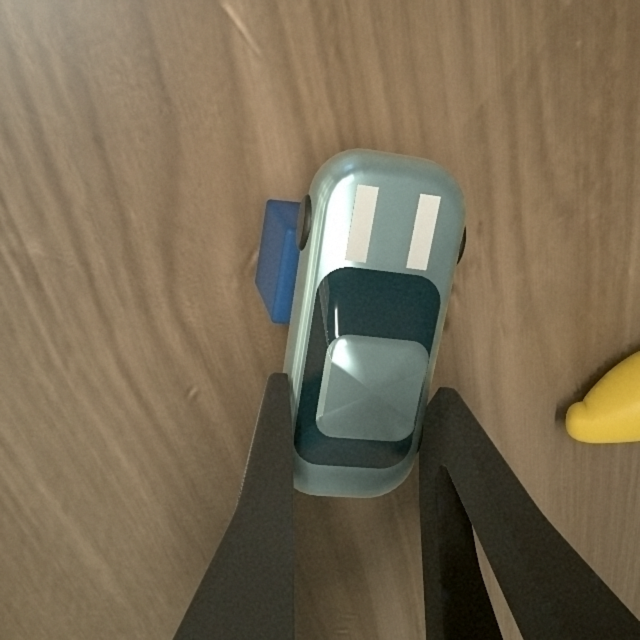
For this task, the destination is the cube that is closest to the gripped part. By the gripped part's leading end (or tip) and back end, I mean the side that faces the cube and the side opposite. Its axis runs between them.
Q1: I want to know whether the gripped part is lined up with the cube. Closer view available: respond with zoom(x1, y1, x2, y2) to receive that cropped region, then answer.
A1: zoom(230, 200, 540, 510)
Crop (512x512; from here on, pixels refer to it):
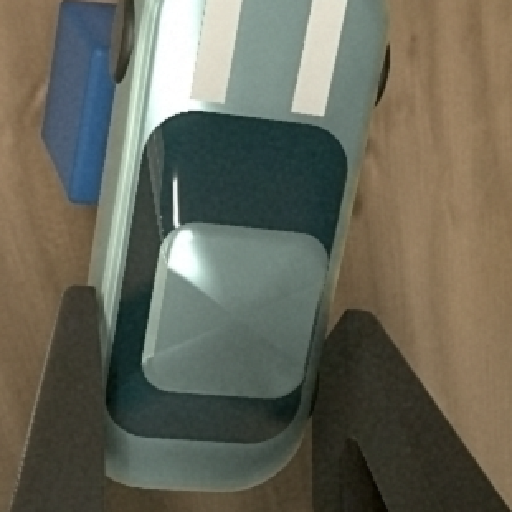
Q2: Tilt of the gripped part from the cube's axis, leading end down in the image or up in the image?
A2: down
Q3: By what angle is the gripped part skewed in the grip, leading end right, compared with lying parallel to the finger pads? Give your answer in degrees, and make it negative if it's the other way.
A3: 0
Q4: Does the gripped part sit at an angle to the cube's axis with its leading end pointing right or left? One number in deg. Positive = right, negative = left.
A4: +7
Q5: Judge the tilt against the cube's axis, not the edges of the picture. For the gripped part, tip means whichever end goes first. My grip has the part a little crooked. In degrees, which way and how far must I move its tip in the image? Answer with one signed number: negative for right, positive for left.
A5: 7°
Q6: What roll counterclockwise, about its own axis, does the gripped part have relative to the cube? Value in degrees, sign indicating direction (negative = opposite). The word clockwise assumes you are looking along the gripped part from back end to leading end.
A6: -1
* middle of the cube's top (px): (162, 135)
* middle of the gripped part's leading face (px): (209, 206)
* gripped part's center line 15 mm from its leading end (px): (236, 243)
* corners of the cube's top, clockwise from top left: (91, 46), (259, 60), (224, 213), (66, 209)
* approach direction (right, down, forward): [-0.27, -0.46, 0.85]
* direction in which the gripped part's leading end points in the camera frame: [-0.15, -0.28, 0.95]
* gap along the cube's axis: 23 mm
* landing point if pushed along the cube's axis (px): (161, 136)
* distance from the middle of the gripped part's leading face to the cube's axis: 0 mm
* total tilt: 14 deg
